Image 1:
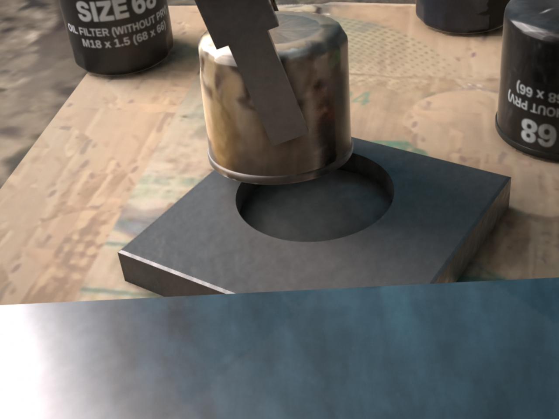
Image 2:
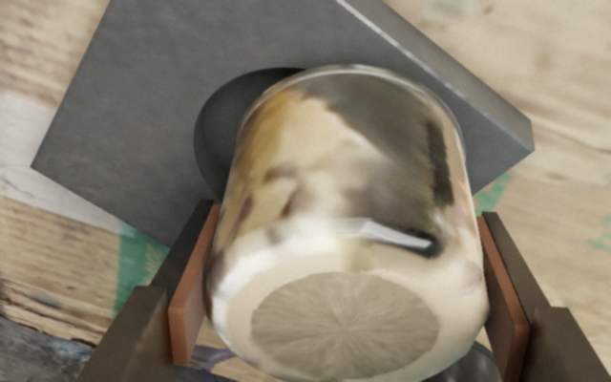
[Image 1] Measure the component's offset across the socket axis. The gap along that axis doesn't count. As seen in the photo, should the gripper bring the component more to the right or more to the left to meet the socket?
It should bring it more to the right.
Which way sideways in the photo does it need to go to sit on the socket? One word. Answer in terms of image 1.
right
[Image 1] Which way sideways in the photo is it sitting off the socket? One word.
left
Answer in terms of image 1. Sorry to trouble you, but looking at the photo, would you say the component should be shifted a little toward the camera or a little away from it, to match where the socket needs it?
toward
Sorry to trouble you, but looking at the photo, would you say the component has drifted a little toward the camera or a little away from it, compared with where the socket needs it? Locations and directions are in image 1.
away
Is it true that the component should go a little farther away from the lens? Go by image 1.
No
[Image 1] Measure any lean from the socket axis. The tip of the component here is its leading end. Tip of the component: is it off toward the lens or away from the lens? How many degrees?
Toward the lens, 7°
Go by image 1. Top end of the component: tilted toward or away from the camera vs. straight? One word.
away
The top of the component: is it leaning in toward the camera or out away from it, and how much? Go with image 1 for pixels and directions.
Out away from the camera, 7 degrees
